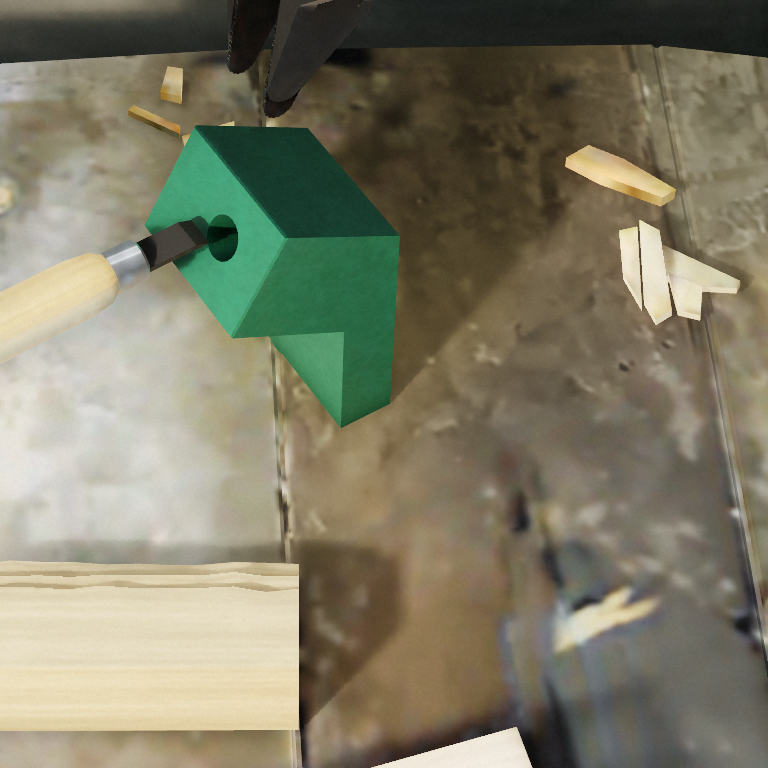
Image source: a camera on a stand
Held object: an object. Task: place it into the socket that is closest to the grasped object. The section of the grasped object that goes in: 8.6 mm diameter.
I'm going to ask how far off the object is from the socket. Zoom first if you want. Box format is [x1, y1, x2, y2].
[80, 130, 280, 330]
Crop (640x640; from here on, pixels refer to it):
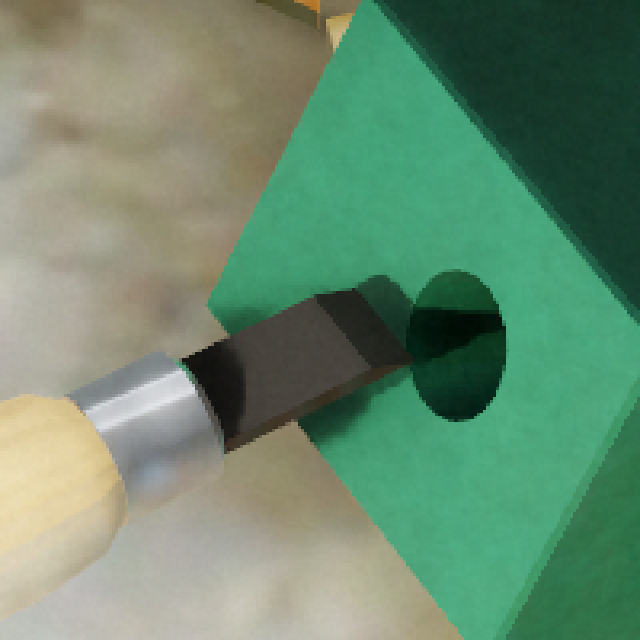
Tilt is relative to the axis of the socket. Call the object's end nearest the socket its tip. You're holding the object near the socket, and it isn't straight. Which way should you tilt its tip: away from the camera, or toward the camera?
away
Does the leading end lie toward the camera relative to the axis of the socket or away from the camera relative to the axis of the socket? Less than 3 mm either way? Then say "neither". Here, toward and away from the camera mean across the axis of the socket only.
neither
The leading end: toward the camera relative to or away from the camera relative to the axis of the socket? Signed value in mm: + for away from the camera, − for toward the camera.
2.0
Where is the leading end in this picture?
x=385, y=320
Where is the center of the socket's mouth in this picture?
x=456, y=345
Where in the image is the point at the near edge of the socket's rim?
x=506, y=345
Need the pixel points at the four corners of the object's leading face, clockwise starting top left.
x=355, y=281, x=415, y=354, x=416, y=360, x=355, y=287
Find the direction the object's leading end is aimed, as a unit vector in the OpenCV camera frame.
[0.83, -0.45, 0.34]
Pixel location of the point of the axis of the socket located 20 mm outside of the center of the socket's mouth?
x=200, y=351
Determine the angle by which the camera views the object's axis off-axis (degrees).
72.1 degrees
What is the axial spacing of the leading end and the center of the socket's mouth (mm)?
3.9 mm
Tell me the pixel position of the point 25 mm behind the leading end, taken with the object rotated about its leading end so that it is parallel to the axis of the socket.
x=60, y=326
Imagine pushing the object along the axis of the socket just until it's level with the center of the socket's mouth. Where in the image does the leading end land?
x=434, y=320
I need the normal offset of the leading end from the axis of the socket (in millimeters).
2.6 mm
